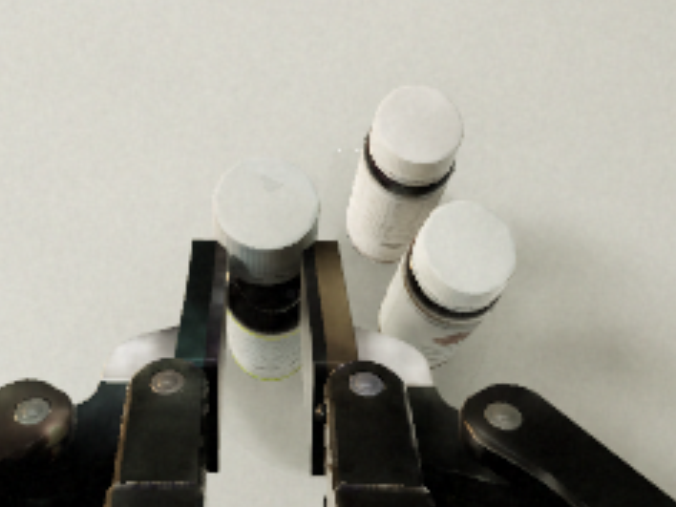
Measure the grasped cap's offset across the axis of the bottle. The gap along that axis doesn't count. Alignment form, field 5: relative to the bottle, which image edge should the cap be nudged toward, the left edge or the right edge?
Right edge
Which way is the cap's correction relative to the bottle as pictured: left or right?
Right
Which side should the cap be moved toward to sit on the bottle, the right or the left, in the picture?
right
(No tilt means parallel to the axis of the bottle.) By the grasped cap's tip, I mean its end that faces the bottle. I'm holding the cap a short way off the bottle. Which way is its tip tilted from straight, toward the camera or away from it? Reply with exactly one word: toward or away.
toward
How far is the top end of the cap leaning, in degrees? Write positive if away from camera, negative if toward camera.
+11°
